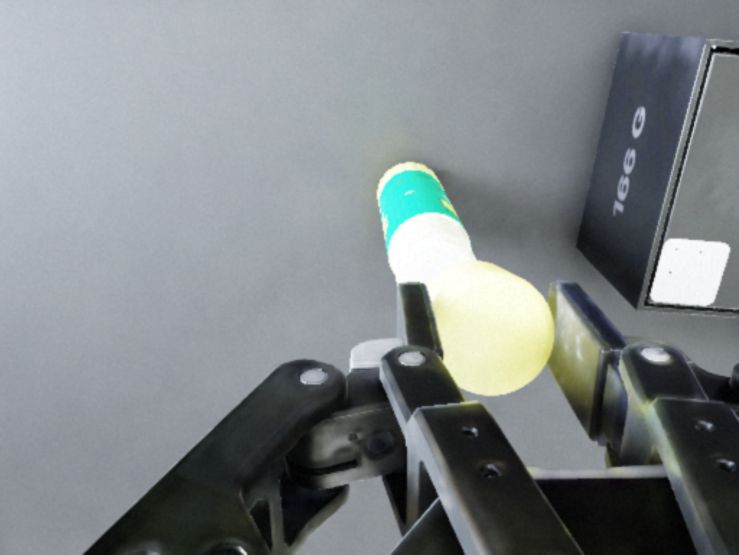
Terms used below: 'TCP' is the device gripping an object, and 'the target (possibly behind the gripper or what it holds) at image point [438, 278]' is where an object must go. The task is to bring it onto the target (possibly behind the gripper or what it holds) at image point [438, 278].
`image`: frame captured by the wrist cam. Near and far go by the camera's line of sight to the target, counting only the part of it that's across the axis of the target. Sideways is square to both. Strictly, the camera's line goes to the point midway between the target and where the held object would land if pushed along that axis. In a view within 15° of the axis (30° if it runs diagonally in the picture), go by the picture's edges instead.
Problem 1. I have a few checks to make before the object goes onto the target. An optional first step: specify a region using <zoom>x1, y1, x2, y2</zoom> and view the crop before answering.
<zoom>280, 170, 550, 440</zoom>
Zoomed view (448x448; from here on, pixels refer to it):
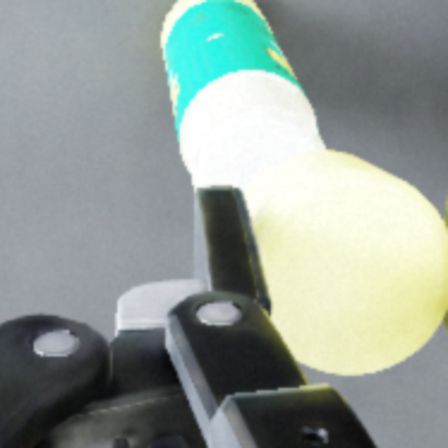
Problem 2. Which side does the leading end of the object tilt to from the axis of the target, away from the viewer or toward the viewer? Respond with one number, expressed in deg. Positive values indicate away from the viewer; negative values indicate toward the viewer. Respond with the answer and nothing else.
14
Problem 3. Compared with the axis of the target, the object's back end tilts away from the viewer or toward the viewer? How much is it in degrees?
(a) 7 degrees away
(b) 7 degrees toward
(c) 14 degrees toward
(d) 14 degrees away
c
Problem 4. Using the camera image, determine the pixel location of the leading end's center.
[319, 240]
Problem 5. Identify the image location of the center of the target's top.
[263, 180]
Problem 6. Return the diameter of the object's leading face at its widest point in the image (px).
182 px
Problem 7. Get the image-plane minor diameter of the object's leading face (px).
176 px
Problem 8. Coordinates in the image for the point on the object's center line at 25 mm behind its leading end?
[348, 269]
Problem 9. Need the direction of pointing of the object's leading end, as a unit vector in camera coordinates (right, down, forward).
[-0.02, -0.11, 0.99]
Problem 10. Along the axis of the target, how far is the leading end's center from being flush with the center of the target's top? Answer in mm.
29 mm
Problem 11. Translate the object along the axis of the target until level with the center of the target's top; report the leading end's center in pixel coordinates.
[293, 178]
